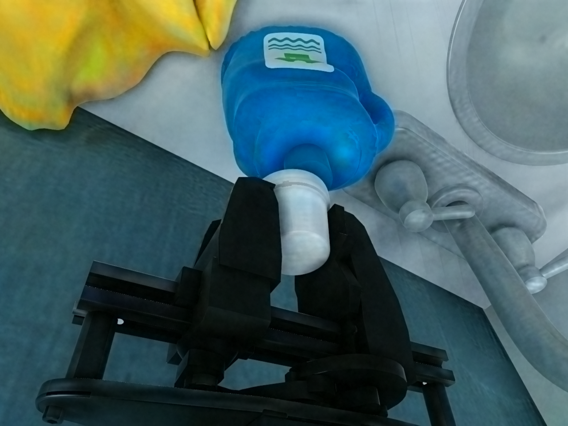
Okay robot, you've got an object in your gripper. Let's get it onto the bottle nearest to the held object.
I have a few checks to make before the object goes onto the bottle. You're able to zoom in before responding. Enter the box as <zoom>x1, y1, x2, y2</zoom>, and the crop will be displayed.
<zoom>230, 110, 400, 280</zoom>
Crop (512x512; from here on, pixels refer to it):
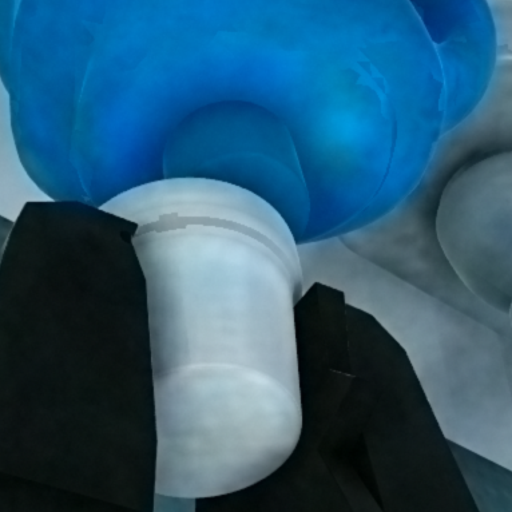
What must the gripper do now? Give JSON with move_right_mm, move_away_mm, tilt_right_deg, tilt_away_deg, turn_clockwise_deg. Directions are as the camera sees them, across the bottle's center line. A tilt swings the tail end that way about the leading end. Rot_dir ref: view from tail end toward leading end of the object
{"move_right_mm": 7.2, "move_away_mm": -2.2, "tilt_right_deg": 0, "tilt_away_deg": -7, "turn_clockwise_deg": 0}
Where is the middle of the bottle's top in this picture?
[240, 216]
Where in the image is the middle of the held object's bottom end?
[180, 267]
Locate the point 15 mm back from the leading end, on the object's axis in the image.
[193, 368]
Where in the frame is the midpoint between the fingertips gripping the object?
[170, 313]
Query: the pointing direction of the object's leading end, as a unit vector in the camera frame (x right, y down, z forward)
[-0.08, -0.69, 0.72]
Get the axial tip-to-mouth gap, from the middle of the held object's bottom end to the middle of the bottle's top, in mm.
4.8
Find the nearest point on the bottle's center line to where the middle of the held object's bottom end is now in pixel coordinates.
[245, 240]
